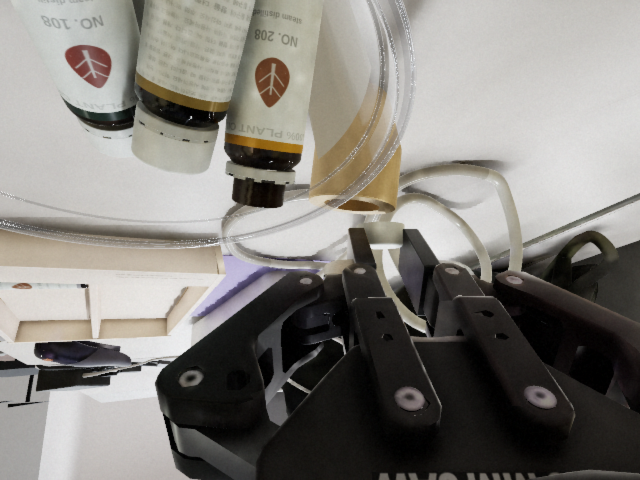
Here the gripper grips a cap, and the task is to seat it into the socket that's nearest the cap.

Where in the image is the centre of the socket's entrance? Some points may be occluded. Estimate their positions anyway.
(351, 205)
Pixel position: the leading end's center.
(380, 225)
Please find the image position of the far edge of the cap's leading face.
(379, 228)
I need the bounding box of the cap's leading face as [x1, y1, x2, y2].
[356, 221, 404, 228]
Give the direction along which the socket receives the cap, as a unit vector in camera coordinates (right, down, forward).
[0.12, -0.99, 0.10]
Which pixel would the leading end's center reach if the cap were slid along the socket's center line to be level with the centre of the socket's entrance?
(382, 208)
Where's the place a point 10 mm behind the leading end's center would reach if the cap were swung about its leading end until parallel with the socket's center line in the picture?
(378, 246)
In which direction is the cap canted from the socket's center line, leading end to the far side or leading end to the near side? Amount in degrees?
0°
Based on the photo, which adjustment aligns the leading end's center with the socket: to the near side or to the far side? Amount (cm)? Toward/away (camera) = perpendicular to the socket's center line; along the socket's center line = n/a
Unclear from this view: probably between 0.1 cm to the near side and 0.9 cm to the far side. I'd look again from closer, or from another side.
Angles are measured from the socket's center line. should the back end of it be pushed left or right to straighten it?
left
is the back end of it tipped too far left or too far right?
right
